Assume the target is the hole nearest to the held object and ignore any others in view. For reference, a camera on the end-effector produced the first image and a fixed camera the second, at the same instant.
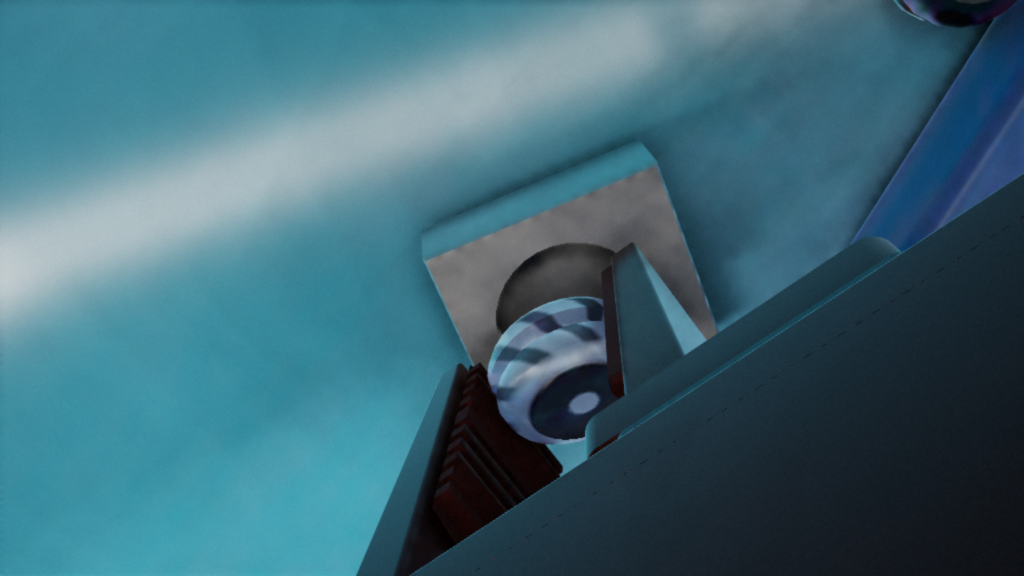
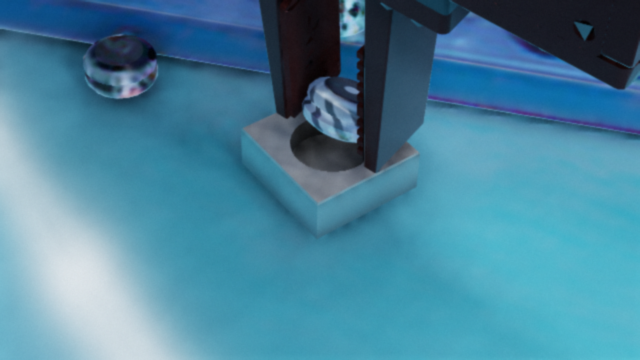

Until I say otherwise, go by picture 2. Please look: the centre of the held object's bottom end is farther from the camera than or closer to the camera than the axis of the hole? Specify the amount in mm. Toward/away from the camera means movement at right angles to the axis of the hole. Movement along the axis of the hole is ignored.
closer, 3.2 mm
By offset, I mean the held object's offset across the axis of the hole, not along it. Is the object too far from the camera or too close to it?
Too close to the camera, by 3.2 mm.
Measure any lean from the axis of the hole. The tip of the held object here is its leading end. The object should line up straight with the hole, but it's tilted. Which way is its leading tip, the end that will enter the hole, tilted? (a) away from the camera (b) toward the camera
b
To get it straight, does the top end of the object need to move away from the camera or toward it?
Toward
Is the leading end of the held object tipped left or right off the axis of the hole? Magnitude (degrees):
left, 18°
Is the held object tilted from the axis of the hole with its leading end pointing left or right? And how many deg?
left, 18°
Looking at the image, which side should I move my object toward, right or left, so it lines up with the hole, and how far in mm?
Left, 1.4 mm
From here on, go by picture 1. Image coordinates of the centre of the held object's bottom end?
(557, 341)
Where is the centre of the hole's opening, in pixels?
(573, 315)
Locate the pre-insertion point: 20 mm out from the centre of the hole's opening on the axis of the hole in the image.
(594, 373)
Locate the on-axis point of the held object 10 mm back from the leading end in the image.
(579, 392)
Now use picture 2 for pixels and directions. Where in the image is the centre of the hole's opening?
(331, 142)
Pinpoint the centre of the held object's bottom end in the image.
(337, 128)
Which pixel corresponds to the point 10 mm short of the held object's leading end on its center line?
(349, 96)
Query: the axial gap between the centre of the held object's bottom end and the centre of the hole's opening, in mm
8.4 mm
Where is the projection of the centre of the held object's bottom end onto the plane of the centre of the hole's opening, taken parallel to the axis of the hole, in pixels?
(336, 150)
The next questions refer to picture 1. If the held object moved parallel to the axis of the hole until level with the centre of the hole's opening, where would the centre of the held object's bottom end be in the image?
(550, 319)
